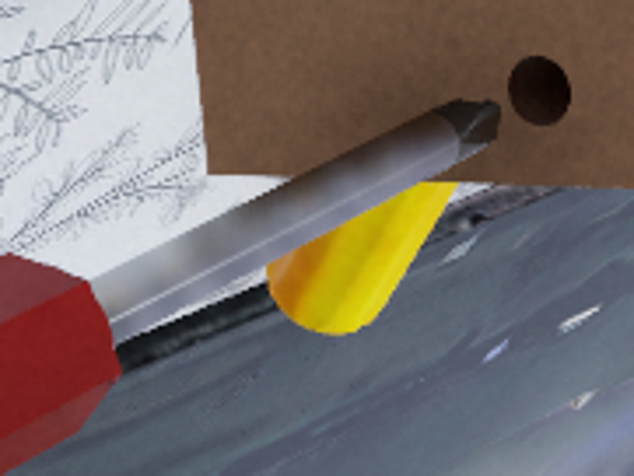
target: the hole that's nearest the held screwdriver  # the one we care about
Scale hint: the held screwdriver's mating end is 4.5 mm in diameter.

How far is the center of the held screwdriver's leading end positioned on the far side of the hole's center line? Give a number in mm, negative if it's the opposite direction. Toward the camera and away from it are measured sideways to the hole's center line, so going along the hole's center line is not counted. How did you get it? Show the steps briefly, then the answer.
Leading end at (495, 109), hole at (539, 91)
Gap along the axis ≈ 3.8 mm
Pushed straight in, it lands at (521, 101)
Its miss has a component of 19.6 px farther from the camera
Scale that way ≈ 10.81 px/mm
Offset = 19.6 / 10.81 = 1.8 mm
Answer: 1.8

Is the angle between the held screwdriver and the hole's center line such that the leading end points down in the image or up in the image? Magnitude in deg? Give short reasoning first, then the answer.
Leading end at (495, 109)
50 mm back along its center line: (124, 300)
If it were straight, that would be at (80, 249)
The difference has a component of 62.3 px down in the image
At about 15.48 px/mm, that's 62.3 / 15.48 = 4.0 mm
Its rear end leans asin(4.0 / 50) = 5° that way, so its leading end points up in the image
Answer: 5 degrees up

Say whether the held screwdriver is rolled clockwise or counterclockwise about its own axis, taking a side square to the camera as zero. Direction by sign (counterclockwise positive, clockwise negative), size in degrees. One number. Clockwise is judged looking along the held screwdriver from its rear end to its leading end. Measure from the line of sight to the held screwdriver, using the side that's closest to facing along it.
-24

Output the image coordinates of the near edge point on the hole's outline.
(568, 81)

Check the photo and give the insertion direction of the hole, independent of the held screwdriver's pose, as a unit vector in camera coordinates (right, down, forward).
[0.66, -0.22, 0.72]

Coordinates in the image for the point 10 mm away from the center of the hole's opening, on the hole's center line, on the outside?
(469, 114)

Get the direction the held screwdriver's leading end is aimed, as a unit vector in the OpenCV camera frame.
[0.61, -0.29, 0.74]

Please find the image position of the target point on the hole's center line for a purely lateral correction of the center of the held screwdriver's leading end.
(513, 99)
